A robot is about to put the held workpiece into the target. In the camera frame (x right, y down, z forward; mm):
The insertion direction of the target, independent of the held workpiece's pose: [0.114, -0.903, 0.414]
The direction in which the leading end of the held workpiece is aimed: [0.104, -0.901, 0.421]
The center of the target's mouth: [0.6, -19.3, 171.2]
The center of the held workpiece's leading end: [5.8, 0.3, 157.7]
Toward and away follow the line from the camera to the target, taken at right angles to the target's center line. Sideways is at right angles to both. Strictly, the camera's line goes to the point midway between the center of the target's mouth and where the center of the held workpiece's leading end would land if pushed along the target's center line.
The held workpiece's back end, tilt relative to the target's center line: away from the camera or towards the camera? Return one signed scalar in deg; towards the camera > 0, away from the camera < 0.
0
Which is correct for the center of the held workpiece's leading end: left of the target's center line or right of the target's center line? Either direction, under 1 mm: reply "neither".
Right
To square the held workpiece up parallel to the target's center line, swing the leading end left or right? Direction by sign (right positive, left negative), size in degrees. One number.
1
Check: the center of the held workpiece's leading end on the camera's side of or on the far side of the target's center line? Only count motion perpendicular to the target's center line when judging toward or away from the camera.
Camera's side
